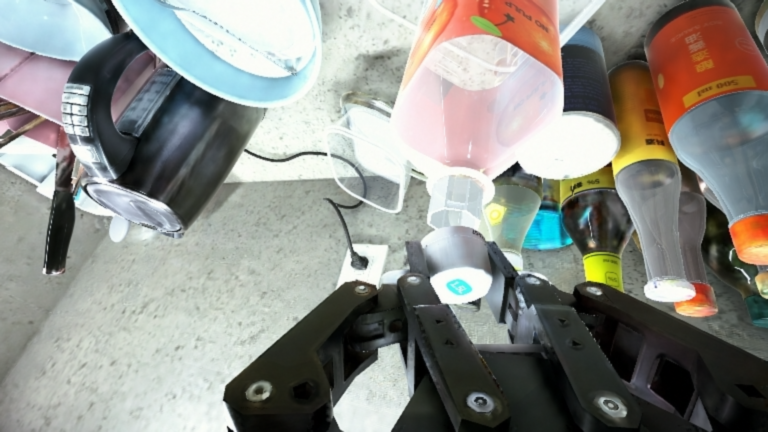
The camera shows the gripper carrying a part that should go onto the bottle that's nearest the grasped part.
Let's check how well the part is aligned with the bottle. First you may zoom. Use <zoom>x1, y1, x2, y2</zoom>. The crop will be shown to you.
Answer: <zoom>400, 160, 540, 300</zoom>
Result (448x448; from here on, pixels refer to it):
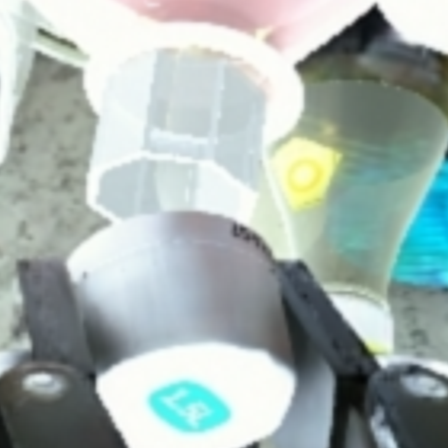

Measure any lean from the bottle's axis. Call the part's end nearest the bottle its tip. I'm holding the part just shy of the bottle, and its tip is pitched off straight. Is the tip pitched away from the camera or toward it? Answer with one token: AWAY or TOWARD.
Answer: AWAY

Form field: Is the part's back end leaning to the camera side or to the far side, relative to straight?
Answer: The back end leans 12° to the camera side.

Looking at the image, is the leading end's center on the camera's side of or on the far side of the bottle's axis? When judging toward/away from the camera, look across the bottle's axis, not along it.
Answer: Far side

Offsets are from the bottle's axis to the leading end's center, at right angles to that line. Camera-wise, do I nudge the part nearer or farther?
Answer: nearer
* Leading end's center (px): (166, 279)
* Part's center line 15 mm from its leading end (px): (181, 363)
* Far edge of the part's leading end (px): (163, 341)
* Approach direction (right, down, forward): [0.22, -0.84, 0.49]
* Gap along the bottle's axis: 9.2 mm
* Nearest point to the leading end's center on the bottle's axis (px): (161, 254)
